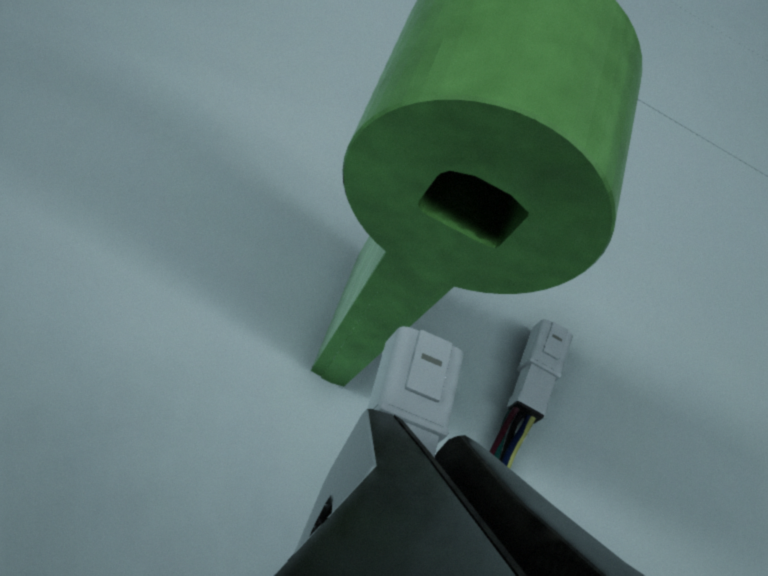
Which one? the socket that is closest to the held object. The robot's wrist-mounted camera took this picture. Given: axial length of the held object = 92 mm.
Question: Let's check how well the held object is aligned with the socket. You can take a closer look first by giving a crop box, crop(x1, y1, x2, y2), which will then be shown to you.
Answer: crop(210, 90, 630, 510)
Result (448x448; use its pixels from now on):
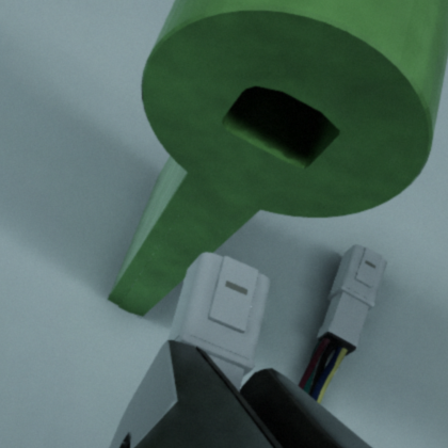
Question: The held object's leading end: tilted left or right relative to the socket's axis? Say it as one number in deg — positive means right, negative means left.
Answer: -1
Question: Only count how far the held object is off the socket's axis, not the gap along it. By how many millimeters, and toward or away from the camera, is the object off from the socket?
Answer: 2 mm away from the camera.
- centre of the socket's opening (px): [280, 126]
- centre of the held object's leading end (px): [230, 273]
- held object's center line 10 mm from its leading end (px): [212, 334]
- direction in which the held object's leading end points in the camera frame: [0.27, -0.77, 0.57]
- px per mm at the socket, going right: 6.4
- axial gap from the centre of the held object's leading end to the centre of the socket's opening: 27 mm
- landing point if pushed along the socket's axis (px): [275, 133]
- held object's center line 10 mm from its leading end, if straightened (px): [210, 333]
